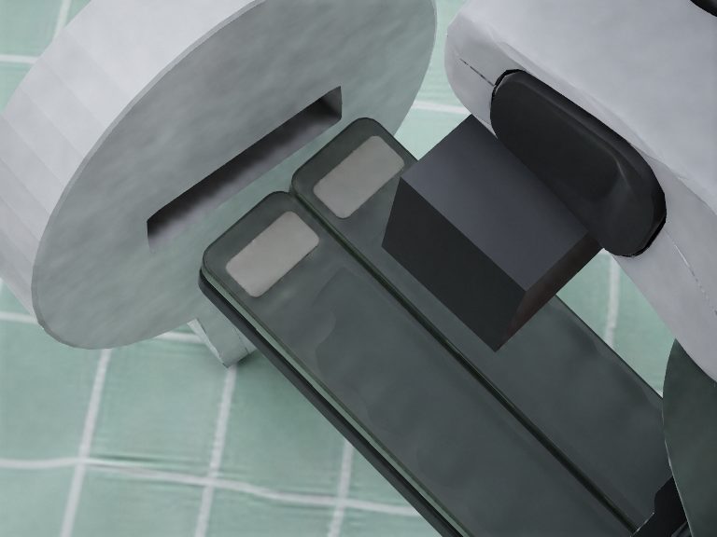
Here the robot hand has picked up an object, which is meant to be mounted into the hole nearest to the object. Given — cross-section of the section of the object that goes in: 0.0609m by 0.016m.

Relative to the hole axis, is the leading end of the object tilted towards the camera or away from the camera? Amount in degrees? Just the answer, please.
Towards, 12.0 deg
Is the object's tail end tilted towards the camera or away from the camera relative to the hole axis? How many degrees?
Away, 12.0 deg
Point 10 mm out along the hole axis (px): (272, 194)
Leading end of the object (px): (278, 192)
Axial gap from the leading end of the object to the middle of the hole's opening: 10 mm
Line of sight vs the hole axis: 65.1 deg
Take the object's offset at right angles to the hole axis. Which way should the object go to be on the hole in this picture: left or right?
left
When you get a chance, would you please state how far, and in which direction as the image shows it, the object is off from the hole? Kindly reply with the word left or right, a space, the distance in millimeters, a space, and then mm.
right 1 mm
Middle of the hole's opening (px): (247, 167)
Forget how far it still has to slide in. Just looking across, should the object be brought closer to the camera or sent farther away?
closer
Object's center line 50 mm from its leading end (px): (420, 333)
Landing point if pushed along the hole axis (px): (252, 164)
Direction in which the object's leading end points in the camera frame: [-0.70, -0.70, 0.13]
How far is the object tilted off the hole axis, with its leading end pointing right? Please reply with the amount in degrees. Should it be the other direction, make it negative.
-1.7
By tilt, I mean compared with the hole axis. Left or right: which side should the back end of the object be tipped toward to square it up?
Left
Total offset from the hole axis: 2 mm
